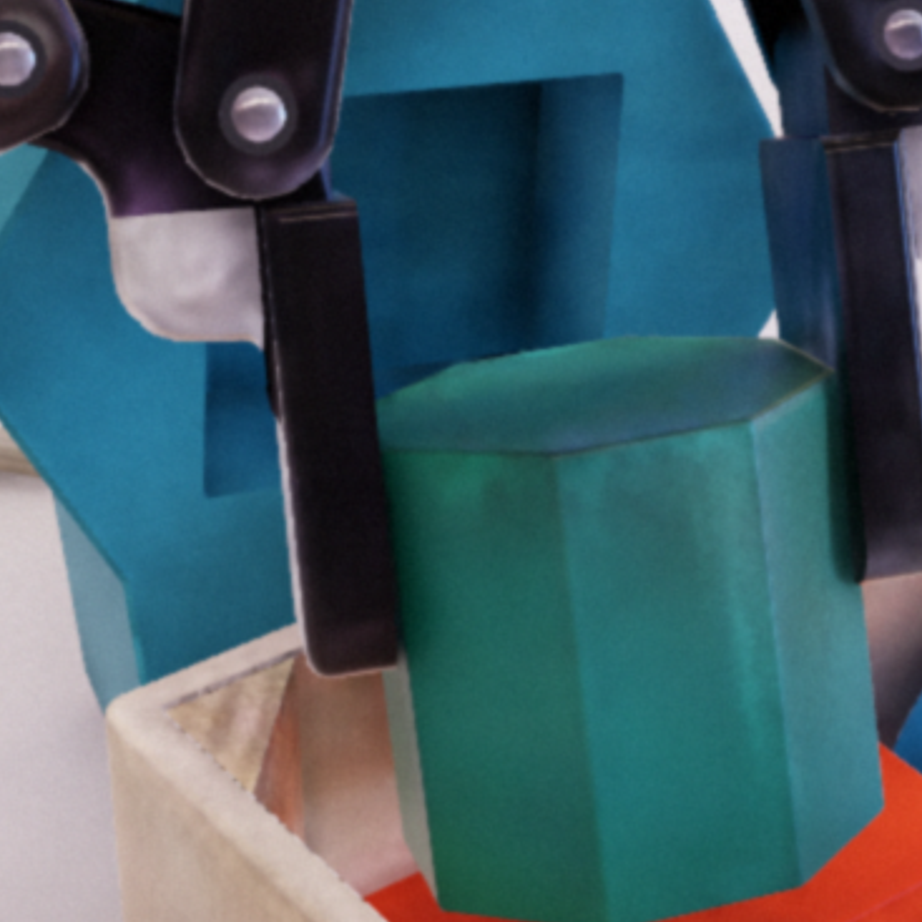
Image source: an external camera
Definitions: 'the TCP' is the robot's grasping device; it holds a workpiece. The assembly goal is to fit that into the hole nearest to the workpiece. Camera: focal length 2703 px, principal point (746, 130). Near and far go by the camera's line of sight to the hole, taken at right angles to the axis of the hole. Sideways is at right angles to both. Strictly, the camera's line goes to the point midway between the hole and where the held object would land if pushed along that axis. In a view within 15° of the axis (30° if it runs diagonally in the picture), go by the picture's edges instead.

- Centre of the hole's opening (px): (414, 284)
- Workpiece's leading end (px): (563, 554)
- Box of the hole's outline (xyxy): [203, 71, 624, 499]
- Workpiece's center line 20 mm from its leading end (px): (619, 613)
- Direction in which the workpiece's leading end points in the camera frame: [-0.30, -0.10, 0.95]
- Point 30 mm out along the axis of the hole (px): (517, 423)
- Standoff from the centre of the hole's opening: 40.5 mm
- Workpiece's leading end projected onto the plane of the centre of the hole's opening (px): (420, 355)
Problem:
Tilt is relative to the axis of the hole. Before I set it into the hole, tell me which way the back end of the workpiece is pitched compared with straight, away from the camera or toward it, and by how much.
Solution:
Toward the camera by 19°
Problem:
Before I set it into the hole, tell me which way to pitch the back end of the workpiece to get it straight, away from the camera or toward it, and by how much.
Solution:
Away from the camera by 19°
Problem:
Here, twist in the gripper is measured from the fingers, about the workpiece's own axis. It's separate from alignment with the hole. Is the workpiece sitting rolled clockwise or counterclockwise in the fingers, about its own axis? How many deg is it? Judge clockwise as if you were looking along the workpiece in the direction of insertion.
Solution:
1° counterclockwise
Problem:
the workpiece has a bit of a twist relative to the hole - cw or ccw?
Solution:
ccw
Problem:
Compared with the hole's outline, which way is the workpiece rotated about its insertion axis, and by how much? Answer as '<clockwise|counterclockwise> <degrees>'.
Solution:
counterclockwise 5
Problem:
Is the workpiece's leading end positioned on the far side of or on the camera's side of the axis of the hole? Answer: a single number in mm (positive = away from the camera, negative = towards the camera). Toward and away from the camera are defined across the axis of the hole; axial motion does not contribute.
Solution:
7.4
